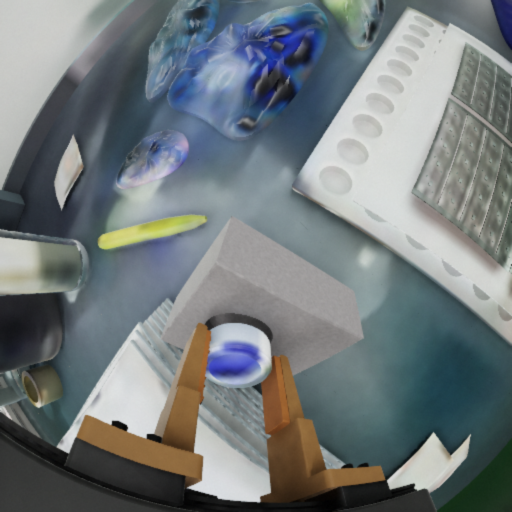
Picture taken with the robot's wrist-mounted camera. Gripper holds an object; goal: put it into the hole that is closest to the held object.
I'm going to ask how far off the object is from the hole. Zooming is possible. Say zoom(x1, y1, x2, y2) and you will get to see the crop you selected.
zoom(160, 240, 300, 380)
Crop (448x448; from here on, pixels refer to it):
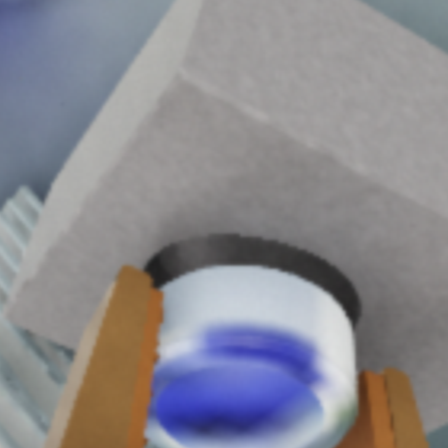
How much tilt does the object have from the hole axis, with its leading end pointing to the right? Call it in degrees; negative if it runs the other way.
-5
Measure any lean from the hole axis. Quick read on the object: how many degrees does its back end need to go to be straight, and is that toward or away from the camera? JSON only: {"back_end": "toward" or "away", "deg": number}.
{"back_end": "away", "deg": 12}
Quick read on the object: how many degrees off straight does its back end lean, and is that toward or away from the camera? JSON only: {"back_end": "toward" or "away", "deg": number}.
{"back_end": "toward", "deg": 12}
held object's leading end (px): (244, 342)
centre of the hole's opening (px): (250, 302)
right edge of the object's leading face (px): (351, 353)
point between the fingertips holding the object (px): (250, 359)
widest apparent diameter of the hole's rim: 221 px
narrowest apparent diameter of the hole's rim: 117 px
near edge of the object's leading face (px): (255, 266)
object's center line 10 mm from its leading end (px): (241, 397)
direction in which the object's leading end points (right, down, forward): [-0.01, -0.47, 0.88]
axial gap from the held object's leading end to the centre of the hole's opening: 6.9 mm
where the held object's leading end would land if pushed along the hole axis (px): (251, 303)
